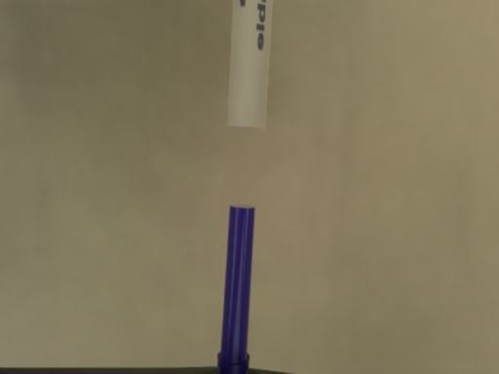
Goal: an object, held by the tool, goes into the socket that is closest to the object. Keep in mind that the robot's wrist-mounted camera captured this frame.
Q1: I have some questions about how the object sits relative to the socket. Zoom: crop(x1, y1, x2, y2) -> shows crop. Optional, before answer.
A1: crop(130, 94, 410, 374)
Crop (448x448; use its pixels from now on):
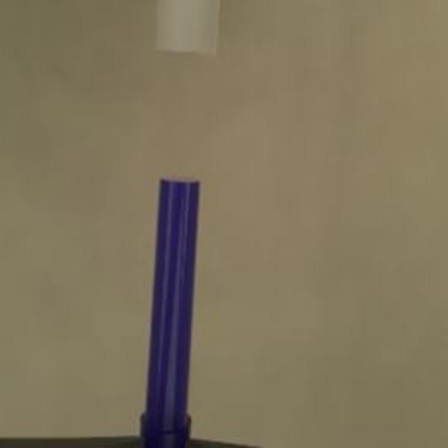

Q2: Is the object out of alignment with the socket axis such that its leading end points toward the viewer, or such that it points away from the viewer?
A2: away

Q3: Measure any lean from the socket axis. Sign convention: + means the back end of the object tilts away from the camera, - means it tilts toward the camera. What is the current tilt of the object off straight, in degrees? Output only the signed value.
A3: -5

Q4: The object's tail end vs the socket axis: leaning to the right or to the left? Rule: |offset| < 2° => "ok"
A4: ok
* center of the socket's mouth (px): (185, 51)
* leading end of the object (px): (179, 179)
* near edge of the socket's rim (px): (185, 51)
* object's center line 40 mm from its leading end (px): (164, 441)

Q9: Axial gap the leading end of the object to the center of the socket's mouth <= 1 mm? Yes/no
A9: no
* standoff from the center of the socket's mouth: 18.5 mm
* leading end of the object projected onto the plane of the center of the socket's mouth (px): (186, 51)
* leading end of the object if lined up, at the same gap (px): (178, 184)
